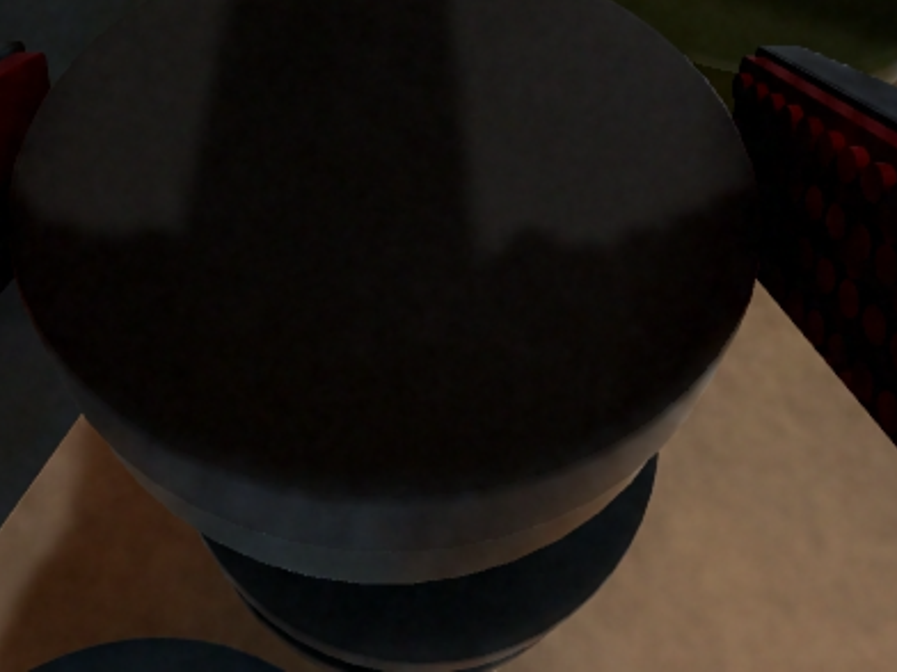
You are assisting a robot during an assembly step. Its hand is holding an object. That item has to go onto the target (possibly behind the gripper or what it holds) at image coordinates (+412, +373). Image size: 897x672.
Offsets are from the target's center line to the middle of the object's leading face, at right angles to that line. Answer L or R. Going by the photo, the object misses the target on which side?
L

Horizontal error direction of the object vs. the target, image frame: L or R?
L

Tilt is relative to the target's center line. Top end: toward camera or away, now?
away
